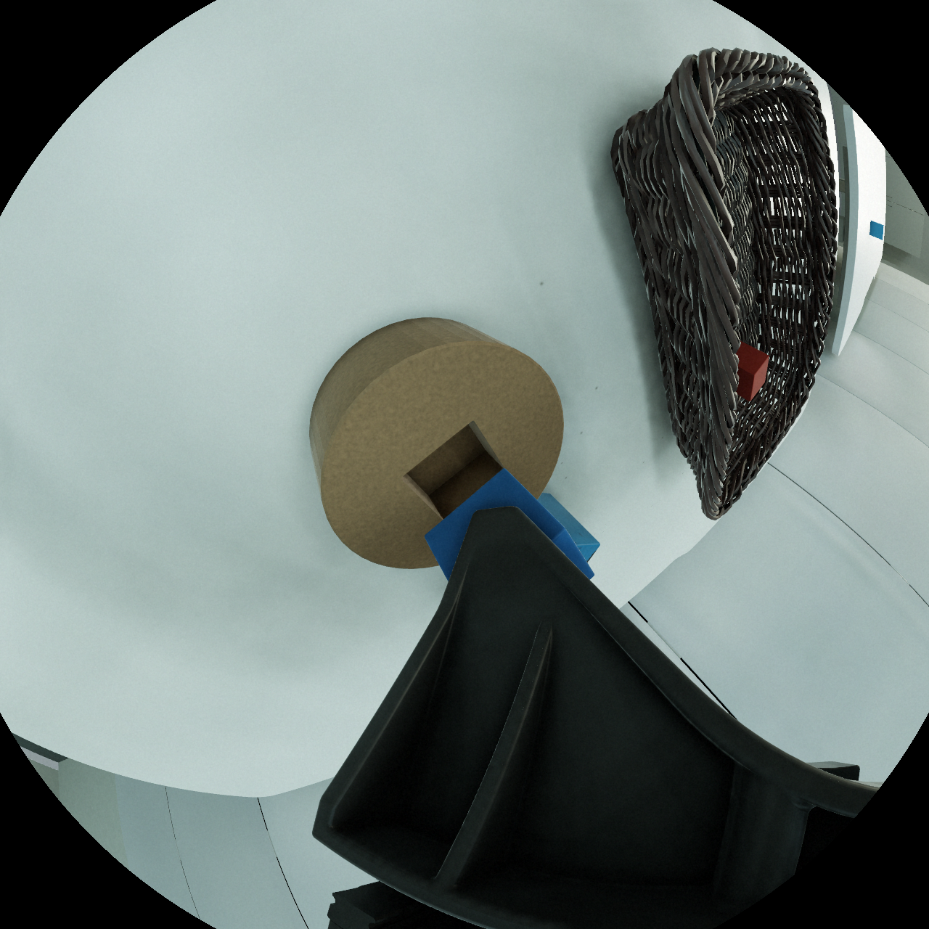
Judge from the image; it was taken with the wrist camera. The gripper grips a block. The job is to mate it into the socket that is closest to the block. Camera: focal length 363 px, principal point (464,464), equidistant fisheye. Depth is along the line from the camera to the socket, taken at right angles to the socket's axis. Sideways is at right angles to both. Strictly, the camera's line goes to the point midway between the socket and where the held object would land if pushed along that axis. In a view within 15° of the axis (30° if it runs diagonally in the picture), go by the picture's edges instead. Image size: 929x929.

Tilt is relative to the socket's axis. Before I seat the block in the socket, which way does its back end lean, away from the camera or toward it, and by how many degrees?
Toward the camera, by 4.8 degrees.
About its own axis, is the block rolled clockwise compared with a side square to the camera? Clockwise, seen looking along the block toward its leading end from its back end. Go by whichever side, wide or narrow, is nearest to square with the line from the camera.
No
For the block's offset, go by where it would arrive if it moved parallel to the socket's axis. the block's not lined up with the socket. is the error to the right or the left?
to the left
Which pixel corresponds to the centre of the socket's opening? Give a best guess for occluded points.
(458,475)
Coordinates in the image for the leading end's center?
(487,526)
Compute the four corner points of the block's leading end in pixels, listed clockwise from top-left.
(422,535), (503,466), (541,518), (474,575)
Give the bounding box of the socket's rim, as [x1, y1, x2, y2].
[400, 419, 507, 521]
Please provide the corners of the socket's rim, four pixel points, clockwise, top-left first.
(400,478), (473,419), (507,472), (444,521)
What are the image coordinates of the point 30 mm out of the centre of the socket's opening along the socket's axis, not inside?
(501,530)
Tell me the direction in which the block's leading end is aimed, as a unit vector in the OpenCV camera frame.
[-0.41, -0.47, 0.78]
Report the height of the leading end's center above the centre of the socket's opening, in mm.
26.5 mm
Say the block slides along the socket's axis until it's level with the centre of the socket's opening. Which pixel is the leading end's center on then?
(451,478)
